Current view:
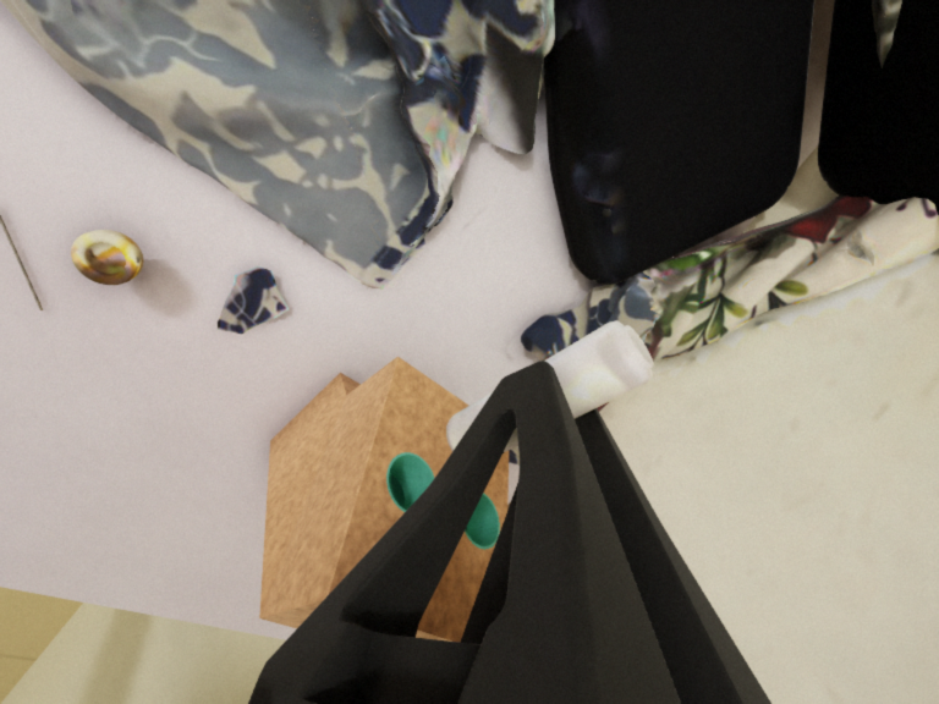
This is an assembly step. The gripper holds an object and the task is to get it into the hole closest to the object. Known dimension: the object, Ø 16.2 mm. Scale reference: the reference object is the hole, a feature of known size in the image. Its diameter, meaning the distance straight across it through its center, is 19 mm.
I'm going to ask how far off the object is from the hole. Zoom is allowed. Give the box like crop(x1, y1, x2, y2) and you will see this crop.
crop(230, 230, 630, 630)
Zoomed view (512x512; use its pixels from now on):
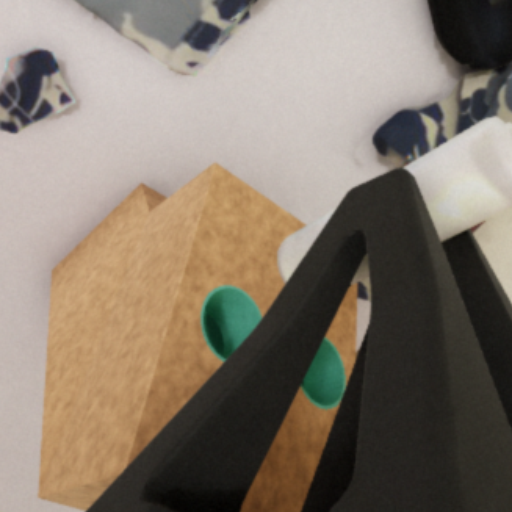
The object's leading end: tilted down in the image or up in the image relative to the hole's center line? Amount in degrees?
1 deg down
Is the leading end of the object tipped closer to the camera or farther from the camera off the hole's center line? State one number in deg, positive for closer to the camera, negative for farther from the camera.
2
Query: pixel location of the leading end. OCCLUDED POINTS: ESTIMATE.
(296, 272)
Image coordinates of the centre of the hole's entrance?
(233, 324)
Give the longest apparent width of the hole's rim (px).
76
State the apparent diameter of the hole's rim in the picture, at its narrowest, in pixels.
56
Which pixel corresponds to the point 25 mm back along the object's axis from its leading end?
(379, 227)
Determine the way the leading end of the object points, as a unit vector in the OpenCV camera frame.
[-0.71, 0.49, 0.51]
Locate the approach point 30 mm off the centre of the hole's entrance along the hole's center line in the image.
(315, 285)
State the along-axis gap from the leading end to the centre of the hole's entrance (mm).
27
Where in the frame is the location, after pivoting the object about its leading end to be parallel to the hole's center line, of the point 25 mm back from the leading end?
(379, 230)
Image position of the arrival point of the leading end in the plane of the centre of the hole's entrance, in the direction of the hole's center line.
(225, 308)
